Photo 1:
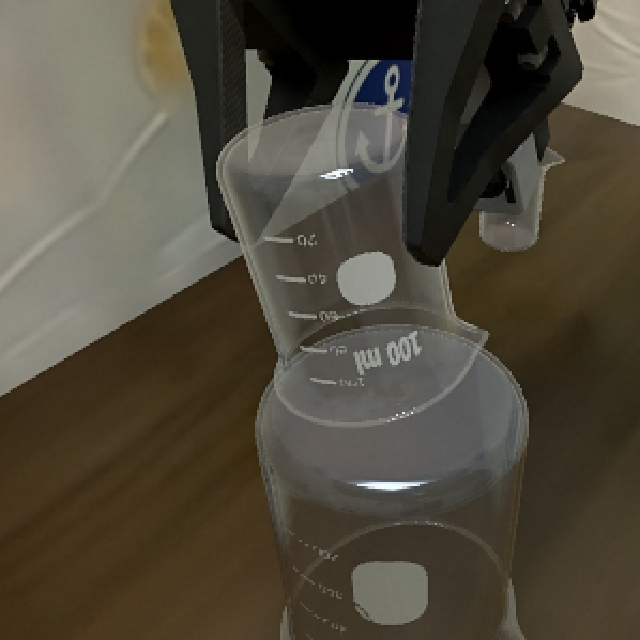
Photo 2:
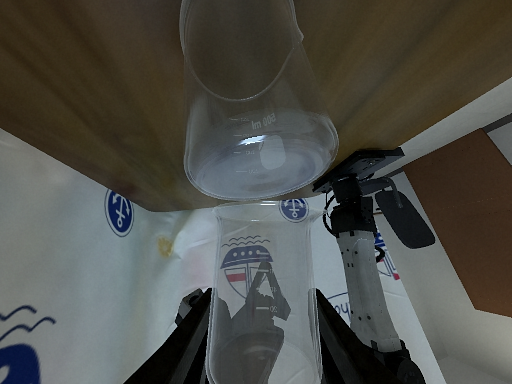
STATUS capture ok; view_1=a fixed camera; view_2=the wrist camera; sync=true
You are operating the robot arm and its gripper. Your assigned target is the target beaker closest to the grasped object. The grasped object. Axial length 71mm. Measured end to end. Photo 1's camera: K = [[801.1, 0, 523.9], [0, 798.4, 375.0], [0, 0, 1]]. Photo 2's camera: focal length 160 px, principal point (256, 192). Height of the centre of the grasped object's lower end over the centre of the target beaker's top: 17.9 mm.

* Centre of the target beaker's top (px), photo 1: (394, 396)
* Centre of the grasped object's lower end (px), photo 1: (383, 360)
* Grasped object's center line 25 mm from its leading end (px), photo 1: (365, 290)
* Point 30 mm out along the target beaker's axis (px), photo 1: (392, 321)
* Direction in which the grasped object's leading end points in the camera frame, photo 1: [0.09, 0.78, 0.62]
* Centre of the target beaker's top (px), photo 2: (264, 181)
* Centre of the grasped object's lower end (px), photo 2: (266, 212)
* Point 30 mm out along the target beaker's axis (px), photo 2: (273, 232)
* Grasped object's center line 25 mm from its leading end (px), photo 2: (267, 259)
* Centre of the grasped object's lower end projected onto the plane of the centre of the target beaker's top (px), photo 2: (261, 184)
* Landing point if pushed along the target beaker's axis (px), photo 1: (384, 403)
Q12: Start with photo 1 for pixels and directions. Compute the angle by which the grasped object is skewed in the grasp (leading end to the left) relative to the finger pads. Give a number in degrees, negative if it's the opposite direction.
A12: 0
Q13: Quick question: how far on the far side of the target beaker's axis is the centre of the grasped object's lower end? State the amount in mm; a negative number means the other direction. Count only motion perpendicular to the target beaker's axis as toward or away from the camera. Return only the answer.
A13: -3
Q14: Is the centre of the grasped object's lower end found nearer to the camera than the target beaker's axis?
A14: Yes
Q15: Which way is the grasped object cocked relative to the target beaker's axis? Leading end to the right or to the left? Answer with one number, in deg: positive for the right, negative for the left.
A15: 9
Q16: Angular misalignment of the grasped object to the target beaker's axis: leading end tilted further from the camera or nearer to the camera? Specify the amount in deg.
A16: 4° nearer
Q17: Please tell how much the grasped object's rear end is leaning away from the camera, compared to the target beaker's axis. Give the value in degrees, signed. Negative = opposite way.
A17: 4
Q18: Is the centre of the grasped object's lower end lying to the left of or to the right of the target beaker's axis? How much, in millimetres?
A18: 3 mm left
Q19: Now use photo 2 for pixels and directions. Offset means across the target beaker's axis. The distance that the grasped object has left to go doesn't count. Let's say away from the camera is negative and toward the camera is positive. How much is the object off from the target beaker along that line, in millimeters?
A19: -4 mm
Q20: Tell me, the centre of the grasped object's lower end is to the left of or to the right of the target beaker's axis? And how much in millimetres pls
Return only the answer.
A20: 2 mm left
